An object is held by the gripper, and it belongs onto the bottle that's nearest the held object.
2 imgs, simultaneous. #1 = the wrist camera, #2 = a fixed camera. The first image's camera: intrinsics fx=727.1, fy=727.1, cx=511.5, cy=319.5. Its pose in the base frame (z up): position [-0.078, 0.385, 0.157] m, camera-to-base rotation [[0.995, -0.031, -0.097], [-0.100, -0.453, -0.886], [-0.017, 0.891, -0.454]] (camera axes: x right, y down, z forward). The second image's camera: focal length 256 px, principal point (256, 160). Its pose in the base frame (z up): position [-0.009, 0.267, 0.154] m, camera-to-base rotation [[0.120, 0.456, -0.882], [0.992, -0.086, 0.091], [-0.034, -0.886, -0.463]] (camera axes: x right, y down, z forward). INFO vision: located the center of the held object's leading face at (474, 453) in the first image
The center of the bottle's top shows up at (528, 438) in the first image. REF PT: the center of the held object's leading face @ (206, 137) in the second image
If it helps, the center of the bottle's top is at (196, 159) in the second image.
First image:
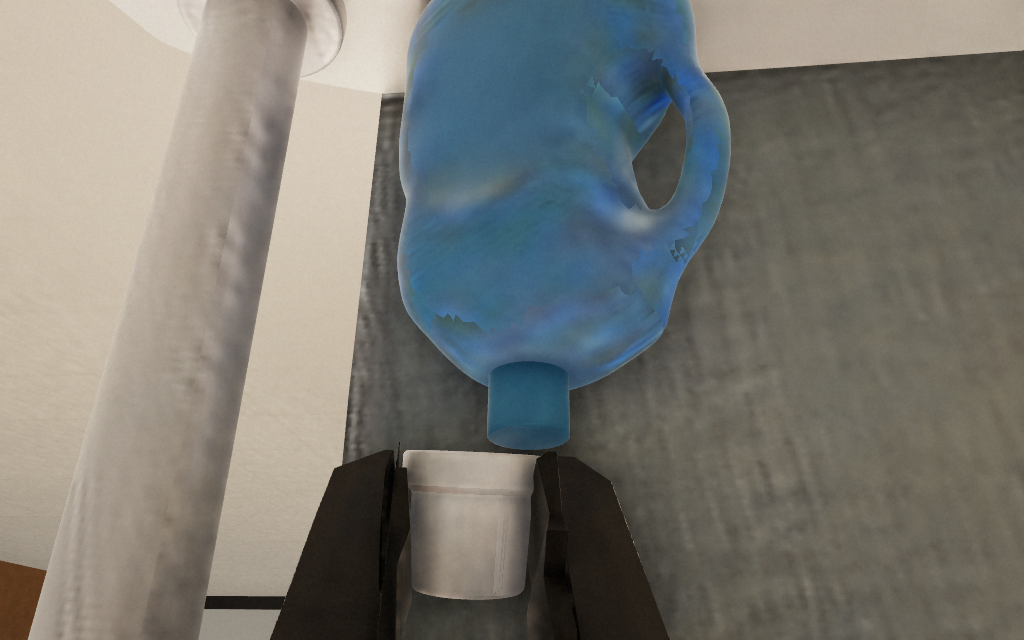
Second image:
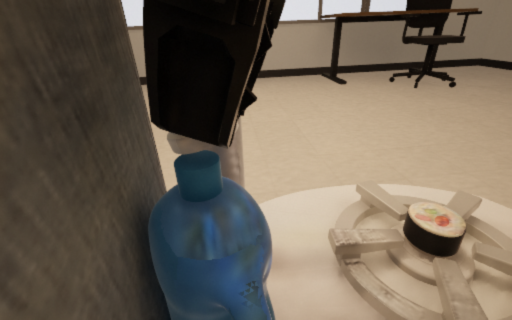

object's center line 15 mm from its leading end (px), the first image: (470, 539)
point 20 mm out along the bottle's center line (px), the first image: (527, 549)
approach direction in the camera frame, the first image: [0.02, -0.89, 0.45]
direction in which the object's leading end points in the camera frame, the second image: [0.30, 0.86, 0.42]
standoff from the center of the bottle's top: 3.7 mm
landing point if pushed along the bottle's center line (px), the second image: (207, 146)
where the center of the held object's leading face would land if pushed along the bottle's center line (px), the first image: (475, 433)
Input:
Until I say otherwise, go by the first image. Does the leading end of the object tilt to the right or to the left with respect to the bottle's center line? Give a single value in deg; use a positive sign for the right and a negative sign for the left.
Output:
1.2
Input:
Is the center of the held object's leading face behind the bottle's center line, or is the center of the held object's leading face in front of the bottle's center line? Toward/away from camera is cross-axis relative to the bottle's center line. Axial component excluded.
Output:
in front
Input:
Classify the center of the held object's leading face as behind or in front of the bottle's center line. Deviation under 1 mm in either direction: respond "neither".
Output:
in front
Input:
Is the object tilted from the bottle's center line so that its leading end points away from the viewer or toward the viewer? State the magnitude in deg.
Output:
15.4° toward
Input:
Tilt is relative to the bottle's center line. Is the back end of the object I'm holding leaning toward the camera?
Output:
No.
